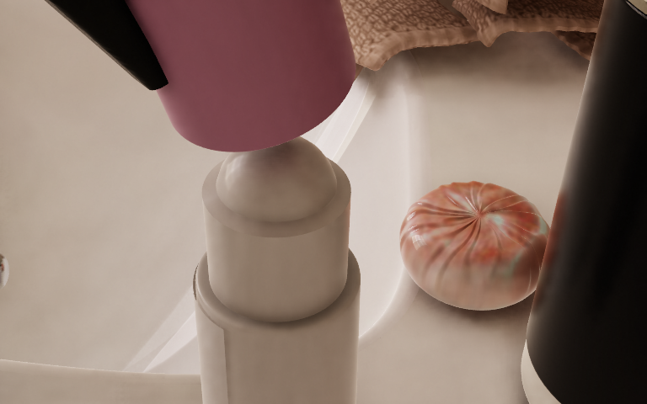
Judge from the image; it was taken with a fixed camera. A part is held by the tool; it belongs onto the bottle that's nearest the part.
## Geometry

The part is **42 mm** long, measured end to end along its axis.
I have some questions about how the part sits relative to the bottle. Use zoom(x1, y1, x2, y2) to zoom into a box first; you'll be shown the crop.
zoom(130, 0, 400, 270)
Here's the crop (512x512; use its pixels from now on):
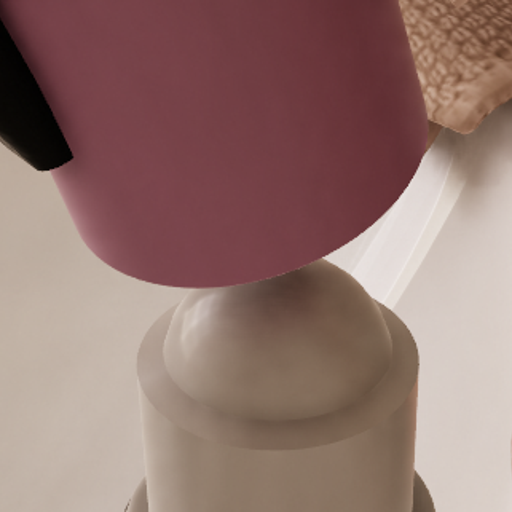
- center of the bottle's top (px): (276, 271)
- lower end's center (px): (248, 157)
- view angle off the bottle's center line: 55°
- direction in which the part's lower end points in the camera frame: [0.22, 0.65, 0.72]
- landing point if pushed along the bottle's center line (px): (251, 260)
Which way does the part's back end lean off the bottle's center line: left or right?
left
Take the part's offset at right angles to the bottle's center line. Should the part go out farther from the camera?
No
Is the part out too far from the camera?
Yes
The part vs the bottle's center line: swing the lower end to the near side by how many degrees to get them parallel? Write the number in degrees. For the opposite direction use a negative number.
8
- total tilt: 16°
